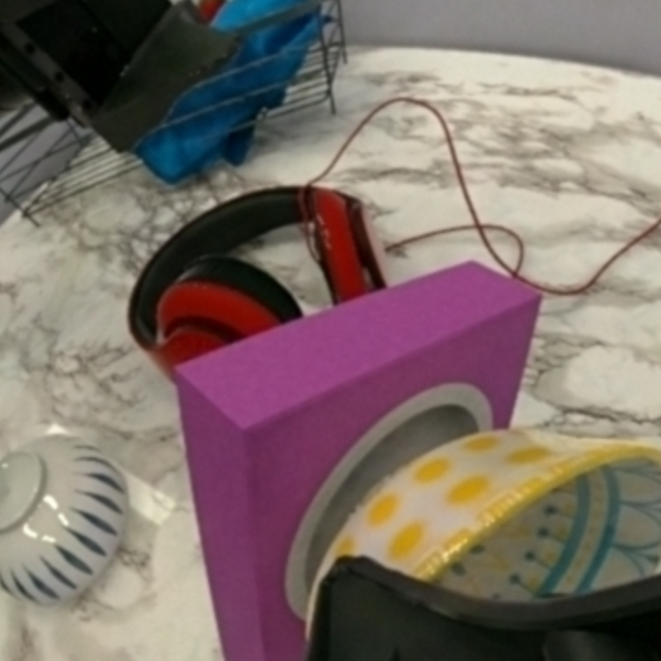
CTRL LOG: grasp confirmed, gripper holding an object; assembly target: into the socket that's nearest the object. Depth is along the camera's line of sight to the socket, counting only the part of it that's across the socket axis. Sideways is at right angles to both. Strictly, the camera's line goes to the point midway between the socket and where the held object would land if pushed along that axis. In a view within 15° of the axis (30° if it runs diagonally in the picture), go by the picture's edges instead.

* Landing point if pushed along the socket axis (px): [398, 513]
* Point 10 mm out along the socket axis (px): [422, 530]
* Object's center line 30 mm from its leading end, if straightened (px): [485, 581]
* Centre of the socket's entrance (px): [400, 512]
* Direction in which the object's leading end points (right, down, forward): [-0.51, -0.52, 0.69]
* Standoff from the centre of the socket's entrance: 0.0060 m
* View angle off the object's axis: 55°
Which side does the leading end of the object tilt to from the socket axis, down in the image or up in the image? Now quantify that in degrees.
Up, 8°
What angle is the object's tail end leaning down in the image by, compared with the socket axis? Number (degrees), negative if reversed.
8
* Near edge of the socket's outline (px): [349, 472]
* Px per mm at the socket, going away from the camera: 1.4
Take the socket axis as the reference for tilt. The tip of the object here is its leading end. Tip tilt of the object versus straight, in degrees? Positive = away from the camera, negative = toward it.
+11°
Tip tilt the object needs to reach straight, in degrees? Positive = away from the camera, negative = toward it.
-11°
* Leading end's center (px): [412, 523]
